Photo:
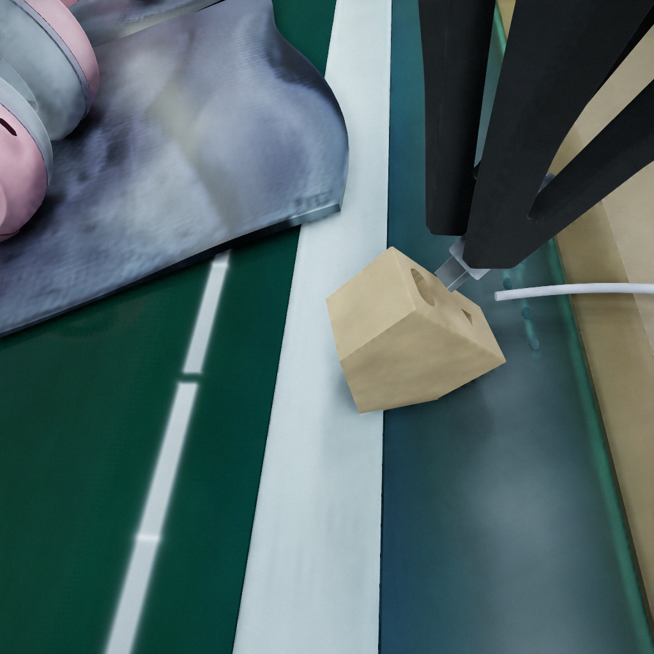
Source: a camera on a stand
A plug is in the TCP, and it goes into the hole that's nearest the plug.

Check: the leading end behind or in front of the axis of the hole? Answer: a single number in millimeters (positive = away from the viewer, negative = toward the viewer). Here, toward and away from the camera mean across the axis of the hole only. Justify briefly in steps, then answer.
Leading end at x=442, y=282, hole at x=422, y=286
Gap along the axis ≈ 5.7 mm
Pushed straight in, it lands at x=425, y=295
Its miss has a component of 2.7 px toward the viewer
Scale that way ≈ 1.18 px/mm
Offset = 2.7 / 1.18 = 2.3 mm
So: -2.3
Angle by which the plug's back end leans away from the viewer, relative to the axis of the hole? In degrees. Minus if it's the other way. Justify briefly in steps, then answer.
If it were straight, the plug would be seen about 75° from end-on
It's seen about 84° from end-on
Its back end leans 84 - 75 = 9° away from the viewer, so its leading end points toward the viewer
So: 9
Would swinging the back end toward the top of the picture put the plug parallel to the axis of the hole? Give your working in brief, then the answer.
Leading end at x=442, y=282
10 mm back along its center line: x=473, y=255
If it were straight, that would be at x=476, y=259
The difference has a component of 5.5 px toward the top of the picture
At about 4.02 px/mm, that's 5.5 / 4.02 = 1.4 mm
Its back end leans asin(1.4 / 10) = 8° that way, so its leading end points toward the bottom of the picture
So: no
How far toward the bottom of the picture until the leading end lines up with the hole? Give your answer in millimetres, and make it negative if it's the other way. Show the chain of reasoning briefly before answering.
Leading end at x=442, y=282, hole at x=422, y=286
Gap along the axis ≈ 5.7 mm
Pushed straight in, it lands at x=425, y=295
Its miss has a component of 8.0 px toward the bottom of the picture
Scale that way ≈ 3.73 px/mm
Offset = 8.0 / 3.73 = 2.1 mm
So: -2.1
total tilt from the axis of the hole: 12°
